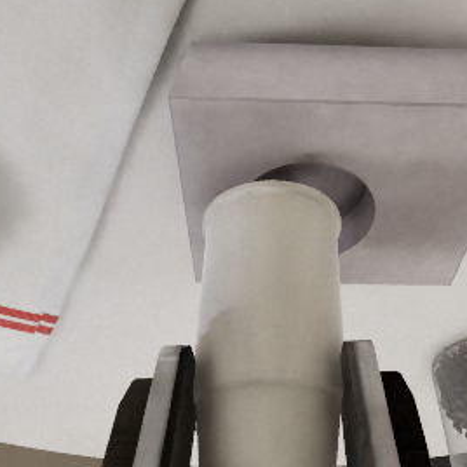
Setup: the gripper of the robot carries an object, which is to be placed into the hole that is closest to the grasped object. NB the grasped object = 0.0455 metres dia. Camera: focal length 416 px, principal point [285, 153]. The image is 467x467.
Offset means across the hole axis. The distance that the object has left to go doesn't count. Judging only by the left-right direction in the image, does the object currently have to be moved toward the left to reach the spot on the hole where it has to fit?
No

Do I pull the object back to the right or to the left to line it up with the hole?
right

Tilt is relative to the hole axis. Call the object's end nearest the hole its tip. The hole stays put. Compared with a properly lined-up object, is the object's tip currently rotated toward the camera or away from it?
The tip is rotated 8° toward the camera.

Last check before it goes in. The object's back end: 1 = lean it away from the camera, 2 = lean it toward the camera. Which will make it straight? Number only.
2

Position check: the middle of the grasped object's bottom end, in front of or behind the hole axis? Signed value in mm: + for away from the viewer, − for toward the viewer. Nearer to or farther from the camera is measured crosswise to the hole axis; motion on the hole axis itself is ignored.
-5.9

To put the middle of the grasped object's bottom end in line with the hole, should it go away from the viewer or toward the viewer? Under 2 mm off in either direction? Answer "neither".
Away
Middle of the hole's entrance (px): [306, 216]
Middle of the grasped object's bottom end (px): [272, 224]
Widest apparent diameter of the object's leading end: 137 px
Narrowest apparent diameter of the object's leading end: 81 px
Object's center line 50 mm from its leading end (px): [272, 392]
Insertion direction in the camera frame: [-0.01, -0.60, 0.80]
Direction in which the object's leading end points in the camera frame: [-0.03, -0.71, 0.70]
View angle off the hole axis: 46°
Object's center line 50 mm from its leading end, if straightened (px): [269, 380]
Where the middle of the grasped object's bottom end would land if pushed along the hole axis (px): [272, 205]
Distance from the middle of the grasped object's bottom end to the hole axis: 13.2 mm
